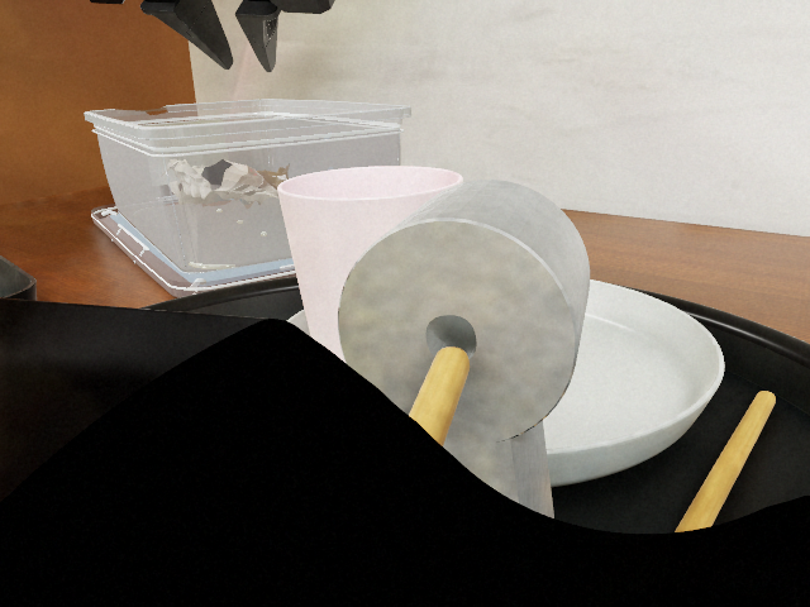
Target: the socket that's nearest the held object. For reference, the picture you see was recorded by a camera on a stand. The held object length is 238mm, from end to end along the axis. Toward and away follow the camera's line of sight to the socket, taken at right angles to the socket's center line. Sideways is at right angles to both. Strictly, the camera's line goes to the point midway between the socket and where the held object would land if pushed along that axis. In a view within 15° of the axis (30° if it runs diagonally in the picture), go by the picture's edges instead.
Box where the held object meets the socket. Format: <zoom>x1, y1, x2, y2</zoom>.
<zoom>360, 250, 540, 430</zoom>
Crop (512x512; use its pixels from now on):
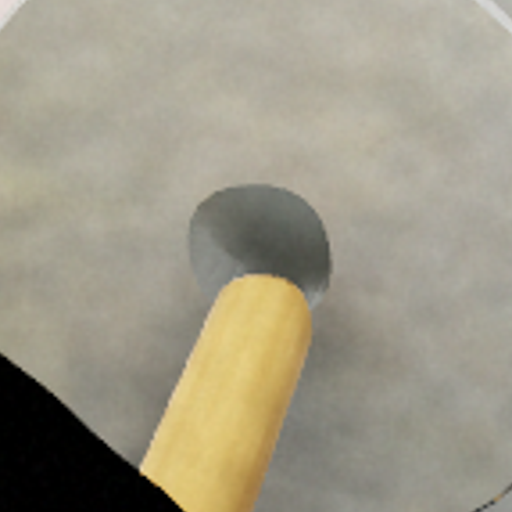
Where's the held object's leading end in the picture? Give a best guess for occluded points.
[268, 308]
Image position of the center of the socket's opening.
[259, 253]
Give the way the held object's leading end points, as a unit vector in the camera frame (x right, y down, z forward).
[0.28, -0.50, 0.82]
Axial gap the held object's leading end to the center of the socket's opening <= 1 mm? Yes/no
yes
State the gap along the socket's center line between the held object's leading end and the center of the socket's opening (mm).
0.5 mm
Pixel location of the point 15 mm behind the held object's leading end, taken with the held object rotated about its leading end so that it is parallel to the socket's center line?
[213, 406]
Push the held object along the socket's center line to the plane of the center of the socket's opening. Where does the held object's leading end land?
[269, 305]
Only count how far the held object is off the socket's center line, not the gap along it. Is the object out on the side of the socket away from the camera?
Yes
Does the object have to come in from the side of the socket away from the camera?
Yes
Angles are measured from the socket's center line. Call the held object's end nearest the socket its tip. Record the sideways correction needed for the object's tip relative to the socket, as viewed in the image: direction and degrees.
Right, 5°
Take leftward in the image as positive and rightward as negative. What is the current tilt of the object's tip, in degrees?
5°
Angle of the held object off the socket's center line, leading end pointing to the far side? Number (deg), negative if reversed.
-9
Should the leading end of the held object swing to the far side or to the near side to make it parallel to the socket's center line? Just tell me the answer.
far side
